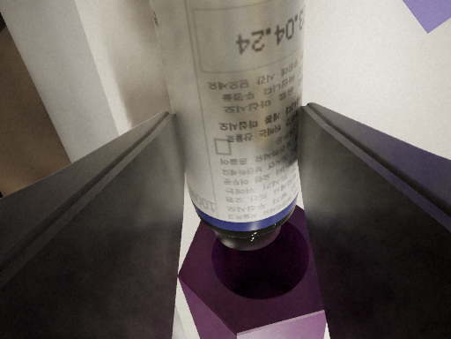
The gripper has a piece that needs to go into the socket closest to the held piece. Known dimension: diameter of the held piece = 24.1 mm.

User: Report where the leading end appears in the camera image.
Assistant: (247, 223)
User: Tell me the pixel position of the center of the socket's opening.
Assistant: (259, 253)
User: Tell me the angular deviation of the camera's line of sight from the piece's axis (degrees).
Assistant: 42
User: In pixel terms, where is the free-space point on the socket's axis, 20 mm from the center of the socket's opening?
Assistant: (256, 206)
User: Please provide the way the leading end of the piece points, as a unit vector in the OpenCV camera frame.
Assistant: [0.09, 0.76, 0.65]
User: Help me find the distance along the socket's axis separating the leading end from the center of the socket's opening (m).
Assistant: 0.016
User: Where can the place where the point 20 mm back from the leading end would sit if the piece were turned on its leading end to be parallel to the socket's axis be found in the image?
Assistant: (240, 165)
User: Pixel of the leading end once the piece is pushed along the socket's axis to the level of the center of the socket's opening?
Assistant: (251, 259)
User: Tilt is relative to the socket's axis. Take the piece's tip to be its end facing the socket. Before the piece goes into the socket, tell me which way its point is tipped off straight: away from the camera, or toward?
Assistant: Toward
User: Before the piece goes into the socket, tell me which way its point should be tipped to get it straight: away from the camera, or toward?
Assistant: Away
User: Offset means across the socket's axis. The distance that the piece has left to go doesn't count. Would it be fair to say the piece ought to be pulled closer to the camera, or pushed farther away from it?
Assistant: pushed
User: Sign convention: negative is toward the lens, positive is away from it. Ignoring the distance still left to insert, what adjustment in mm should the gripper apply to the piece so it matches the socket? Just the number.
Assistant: 2
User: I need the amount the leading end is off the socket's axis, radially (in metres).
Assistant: 0.003
